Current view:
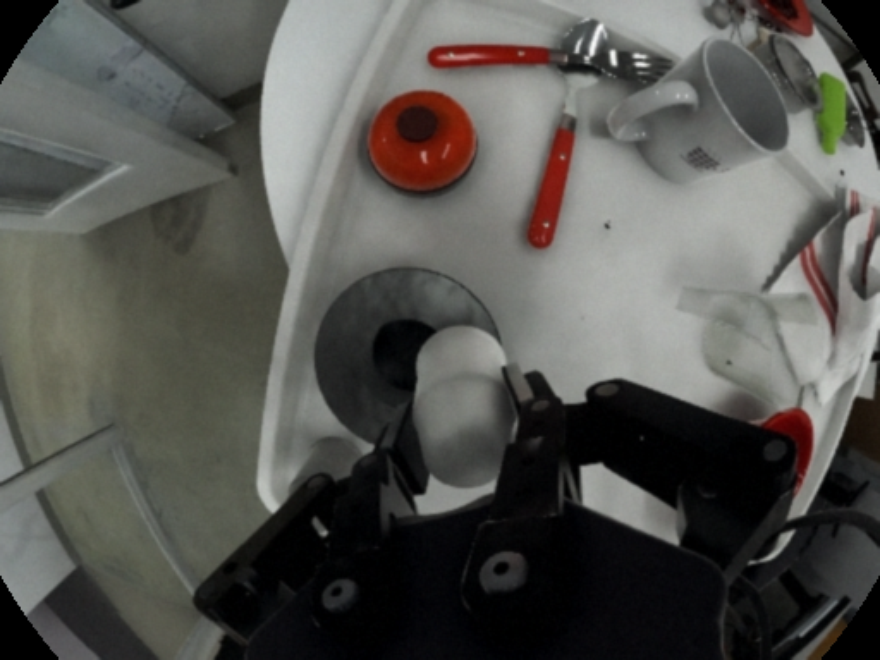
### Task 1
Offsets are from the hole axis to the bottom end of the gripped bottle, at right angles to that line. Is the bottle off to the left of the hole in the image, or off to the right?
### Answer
It's off to the right.
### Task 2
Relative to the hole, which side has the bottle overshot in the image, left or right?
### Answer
Right
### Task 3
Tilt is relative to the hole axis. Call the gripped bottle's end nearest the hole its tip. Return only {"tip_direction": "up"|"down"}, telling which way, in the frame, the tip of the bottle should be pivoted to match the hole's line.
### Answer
{"tip_direction": "down"}
